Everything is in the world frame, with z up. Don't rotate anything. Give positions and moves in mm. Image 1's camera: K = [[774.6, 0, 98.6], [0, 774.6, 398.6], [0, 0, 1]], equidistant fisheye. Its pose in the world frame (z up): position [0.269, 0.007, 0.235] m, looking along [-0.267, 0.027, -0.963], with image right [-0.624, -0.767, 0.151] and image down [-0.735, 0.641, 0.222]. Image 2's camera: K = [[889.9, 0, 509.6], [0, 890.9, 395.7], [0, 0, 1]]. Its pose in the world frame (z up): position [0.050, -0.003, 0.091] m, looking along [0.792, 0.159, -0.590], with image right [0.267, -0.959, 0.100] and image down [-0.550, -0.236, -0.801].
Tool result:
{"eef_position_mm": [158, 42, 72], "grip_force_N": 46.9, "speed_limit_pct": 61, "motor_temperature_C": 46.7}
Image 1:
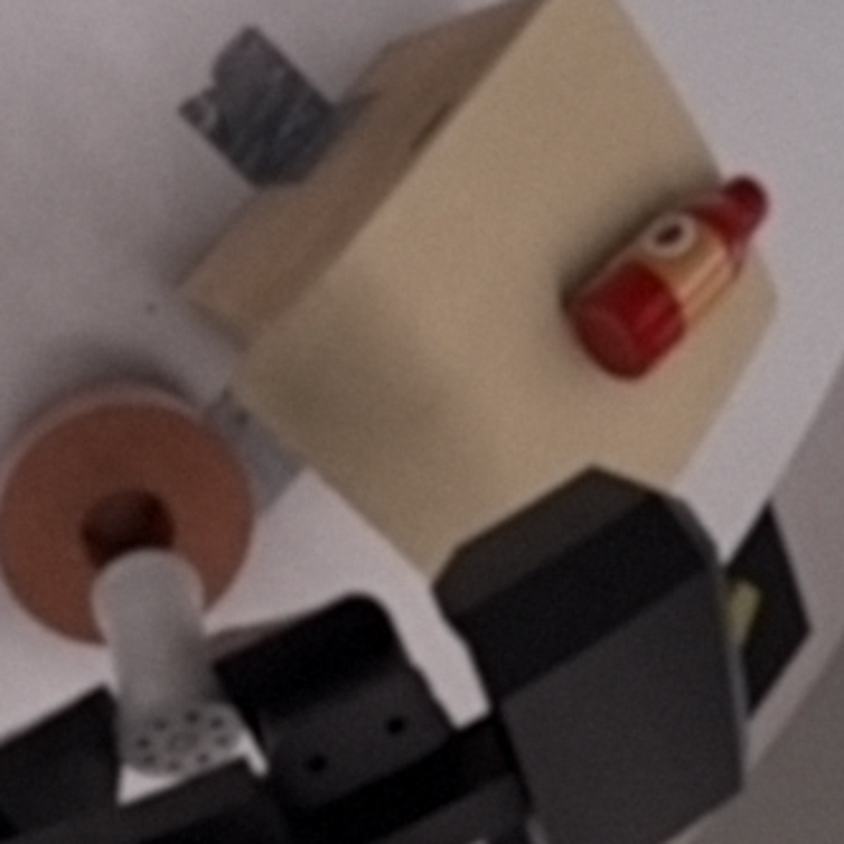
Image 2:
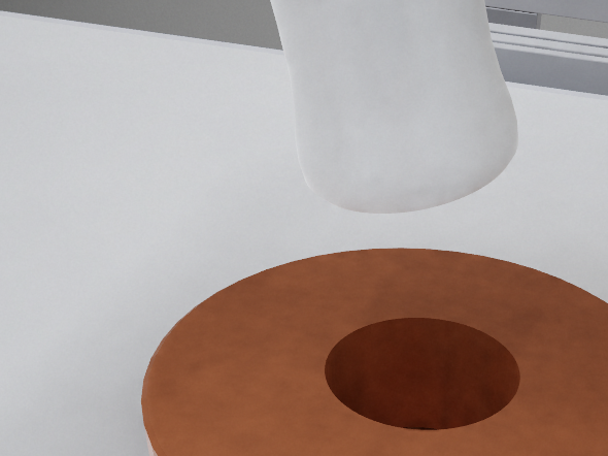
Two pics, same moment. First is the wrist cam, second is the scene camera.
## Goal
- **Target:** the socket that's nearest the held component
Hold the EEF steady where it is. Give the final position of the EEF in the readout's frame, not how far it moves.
[158, 42, 72]
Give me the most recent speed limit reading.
61%
